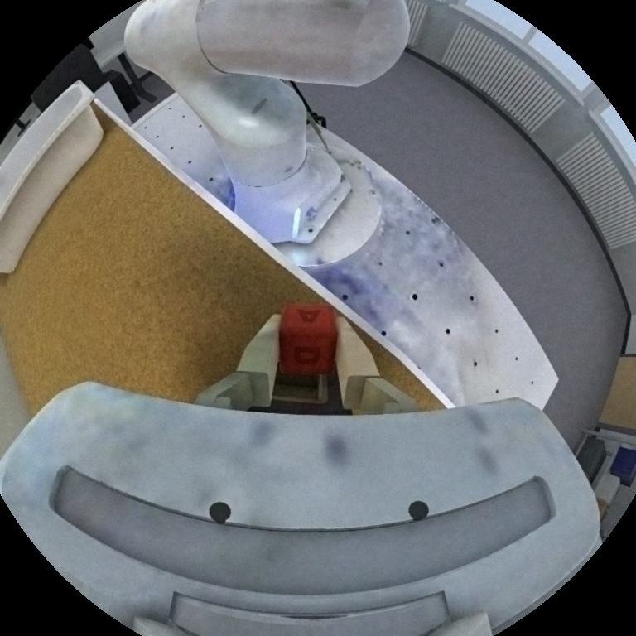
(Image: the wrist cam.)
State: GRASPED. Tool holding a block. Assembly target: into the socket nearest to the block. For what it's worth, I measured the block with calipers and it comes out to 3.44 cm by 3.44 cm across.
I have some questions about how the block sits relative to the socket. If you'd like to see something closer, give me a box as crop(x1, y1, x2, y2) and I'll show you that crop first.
crop(220, 250, 400, 430)
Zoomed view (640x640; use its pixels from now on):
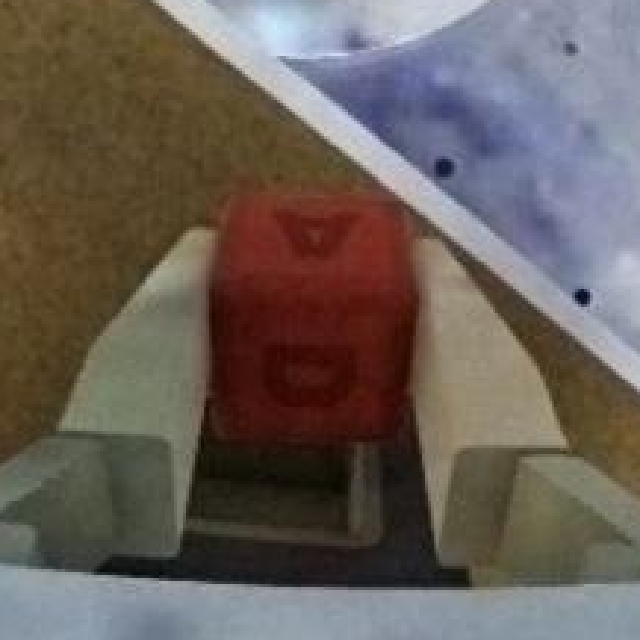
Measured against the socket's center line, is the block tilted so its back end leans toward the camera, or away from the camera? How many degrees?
toward, 10 deg
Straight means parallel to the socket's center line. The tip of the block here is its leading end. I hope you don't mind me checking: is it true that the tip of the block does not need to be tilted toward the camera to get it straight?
No
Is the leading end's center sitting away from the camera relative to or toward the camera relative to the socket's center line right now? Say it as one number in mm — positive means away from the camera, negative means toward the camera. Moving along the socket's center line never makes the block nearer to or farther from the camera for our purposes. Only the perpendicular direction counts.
12.0
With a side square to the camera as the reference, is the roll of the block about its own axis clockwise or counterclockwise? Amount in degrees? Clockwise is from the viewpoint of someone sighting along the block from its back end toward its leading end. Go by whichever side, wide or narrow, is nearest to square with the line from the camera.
counterclockwise, 1 deg
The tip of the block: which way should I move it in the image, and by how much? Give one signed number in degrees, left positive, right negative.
3°
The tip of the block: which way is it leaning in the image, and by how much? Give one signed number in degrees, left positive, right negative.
-3°
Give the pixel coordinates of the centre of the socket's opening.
[255, 458]
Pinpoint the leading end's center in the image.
[309, 389]
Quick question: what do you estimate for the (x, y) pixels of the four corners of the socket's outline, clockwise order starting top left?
[168, 392], [360, 412], [363, 535], [128, 510]
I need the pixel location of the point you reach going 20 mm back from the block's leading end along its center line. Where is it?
[312, 304]
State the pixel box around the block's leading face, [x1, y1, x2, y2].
[215, 335, 399, 450]
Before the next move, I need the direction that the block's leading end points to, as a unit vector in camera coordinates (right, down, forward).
[-0.06, 0.86, 0.50]
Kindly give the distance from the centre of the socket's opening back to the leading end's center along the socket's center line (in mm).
8.8 mm
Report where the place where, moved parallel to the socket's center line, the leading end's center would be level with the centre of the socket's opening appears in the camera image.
[305, 427]
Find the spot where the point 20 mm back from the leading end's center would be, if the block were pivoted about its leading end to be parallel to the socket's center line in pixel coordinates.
[318, 295]
